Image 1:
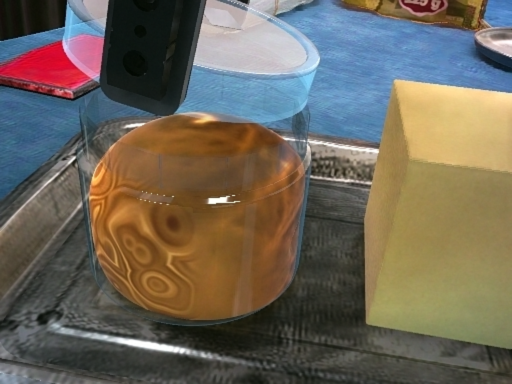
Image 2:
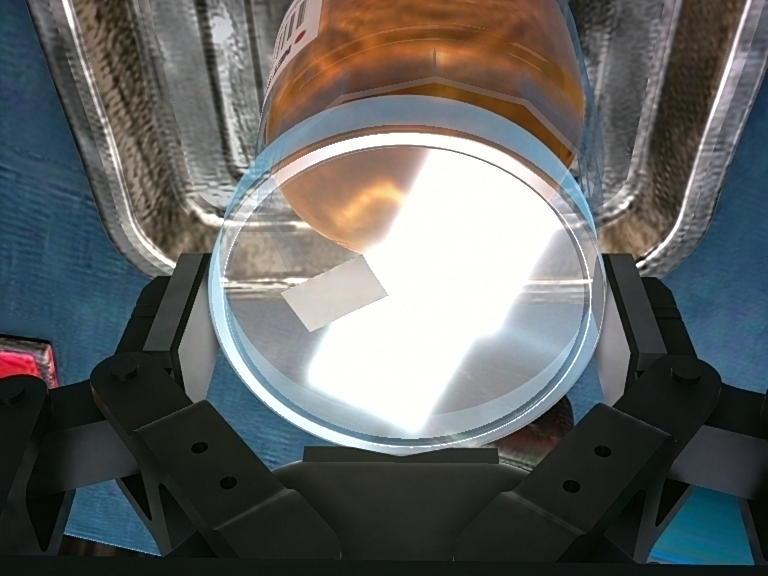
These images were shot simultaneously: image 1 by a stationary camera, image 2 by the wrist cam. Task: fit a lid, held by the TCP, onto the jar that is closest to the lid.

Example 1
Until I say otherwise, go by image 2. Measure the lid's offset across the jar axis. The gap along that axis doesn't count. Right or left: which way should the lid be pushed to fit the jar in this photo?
It should be pushed to the right.

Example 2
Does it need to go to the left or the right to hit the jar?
right

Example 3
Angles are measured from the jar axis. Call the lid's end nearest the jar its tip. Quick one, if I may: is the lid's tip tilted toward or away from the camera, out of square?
Away

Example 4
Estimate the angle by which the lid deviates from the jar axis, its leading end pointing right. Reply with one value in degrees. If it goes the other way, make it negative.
1

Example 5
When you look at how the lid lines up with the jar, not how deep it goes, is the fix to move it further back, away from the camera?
No
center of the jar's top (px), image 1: (196, 107)
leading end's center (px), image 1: (191, 62)
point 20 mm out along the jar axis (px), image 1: (196, 50)
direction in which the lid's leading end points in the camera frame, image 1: [-0.27, 0.81, 0.52]
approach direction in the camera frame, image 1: [-0.06, 0.85, 0.52]
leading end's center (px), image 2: (407, 273)
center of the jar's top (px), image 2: (427, 221)
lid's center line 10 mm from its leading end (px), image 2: (405, 299)
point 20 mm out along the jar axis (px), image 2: (428, 283)
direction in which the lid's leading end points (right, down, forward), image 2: [0.04, -0.55, 0.83]
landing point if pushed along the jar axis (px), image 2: (407, 230)
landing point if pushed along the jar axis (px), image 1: (191, 101)

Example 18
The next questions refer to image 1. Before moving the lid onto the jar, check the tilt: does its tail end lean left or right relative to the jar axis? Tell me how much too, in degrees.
12 degrees right

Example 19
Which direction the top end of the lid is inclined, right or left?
It is inclined to the right.
